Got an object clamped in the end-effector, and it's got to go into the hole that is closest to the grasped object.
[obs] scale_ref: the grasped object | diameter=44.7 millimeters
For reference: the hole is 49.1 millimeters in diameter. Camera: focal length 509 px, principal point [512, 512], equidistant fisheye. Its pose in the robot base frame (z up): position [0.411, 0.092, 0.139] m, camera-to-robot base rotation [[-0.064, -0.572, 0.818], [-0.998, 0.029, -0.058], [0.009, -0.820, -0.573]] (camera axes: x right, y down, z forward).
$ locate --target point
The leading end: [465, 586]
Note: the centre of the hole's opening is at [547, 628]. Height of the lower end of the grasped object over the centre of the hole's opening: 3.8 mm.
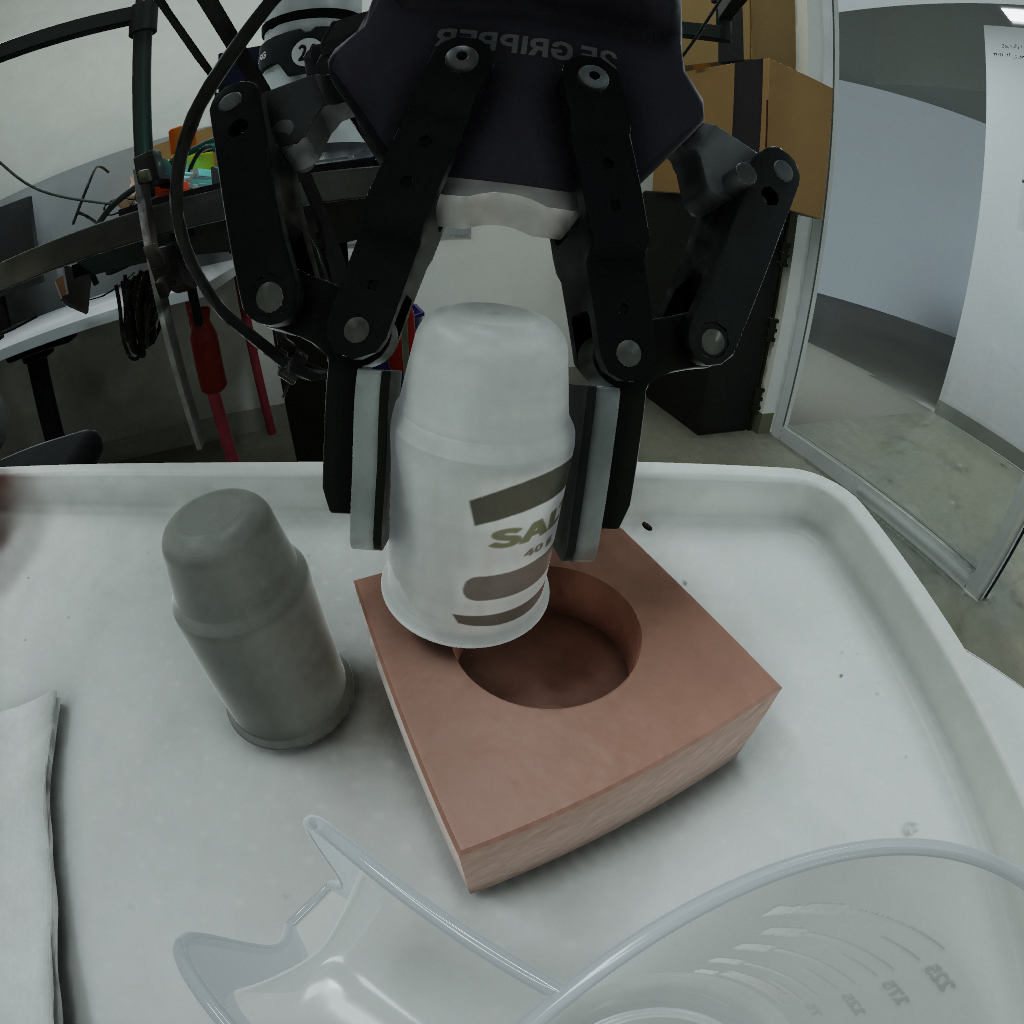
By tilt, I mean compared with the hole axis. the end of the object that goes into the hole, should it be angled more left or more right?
right
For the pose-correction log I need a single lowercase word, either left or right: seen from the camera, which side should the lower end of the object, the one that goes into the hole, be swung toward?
right
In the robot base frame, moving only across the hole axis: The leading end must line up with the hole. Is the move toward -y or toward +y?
-y
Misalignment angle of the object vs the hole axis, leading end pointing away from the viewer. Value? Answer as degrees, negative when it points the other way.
1
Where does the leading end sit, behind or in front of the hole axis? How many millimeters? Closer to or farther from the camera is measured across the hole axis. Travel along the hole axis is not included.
behind, 12 mm
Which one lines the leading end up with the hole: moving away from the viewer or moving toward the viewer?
toward
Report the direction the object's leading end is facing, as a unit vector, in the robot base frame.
[0.03, 0.12, -0.99]
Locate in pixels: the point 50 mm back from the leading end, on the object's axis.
[483, 415]
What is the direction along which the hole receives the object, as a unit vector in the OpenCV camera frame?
[-0.01, 0.82, 0.57]
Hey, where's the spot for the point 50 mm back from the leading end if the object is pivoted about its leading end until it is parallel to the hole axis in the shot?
[455, 412]
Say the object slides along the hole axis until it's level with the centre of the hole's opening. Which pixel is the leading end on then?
[466, 597]
